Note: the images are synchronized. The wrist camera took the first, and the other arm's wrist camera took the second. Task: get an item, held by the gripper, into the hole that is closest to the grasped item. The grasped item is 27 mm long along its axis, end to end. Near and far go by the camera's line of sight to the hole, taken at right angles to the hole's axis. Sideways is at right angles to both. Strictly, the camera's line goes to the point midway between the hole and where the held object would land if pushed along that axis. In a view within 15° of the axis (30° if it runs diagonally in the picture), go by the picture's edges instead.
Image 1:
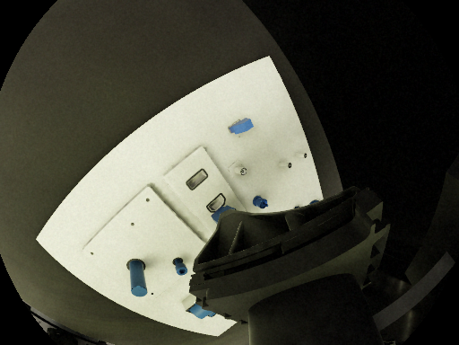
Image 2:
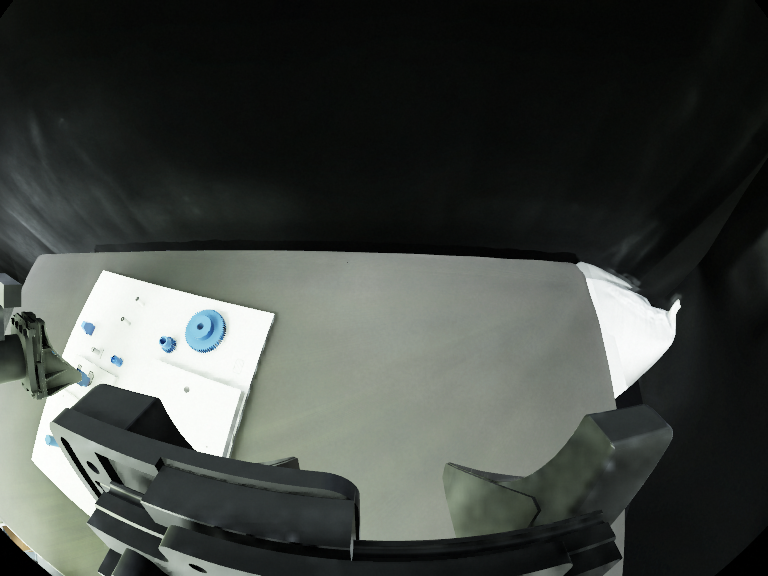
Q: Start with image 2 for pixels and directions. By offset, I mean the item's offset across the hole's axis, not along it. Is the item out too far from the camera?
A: No
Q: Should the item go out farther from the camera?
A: Yes
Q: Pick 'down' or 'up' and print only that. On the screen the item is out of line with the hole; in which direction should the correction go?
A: up
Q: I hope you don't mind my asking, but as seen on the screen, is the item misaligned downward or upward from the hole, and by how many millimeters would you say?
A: Downward, 6.8 mm
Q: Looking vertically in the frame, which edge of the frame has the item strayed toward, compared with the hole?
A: The bottom edge
